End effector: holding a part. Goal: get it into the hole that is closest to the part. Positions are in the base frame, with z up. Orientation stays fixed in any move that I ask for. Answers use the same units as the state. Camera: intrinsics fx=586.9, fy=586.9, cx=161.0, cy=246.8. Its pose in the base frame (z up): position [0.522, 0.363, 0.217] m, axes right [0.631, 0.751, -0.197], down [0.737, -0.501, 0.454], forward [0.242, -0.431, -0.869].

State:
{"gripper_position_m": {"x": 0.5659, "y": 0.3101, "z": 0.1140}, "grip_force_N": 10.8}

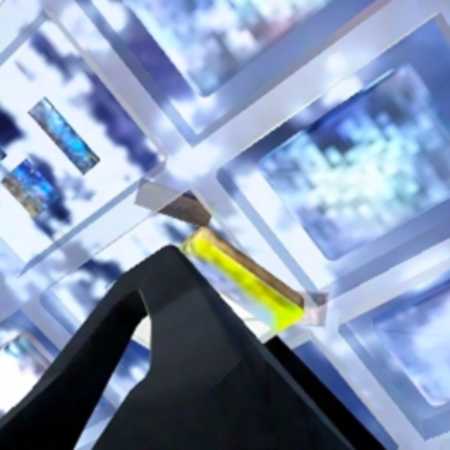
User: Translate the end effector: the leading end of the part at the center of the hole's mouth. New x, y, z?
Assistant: {"x": 0.5637, "y": 0.2981, "z": 0.1087}

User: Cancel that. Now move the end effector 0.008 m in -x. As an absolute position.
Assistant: {"x": 0.5579, "y": 0.3101, "z": 0.1140}

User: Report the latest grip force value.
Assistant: 10.8 N
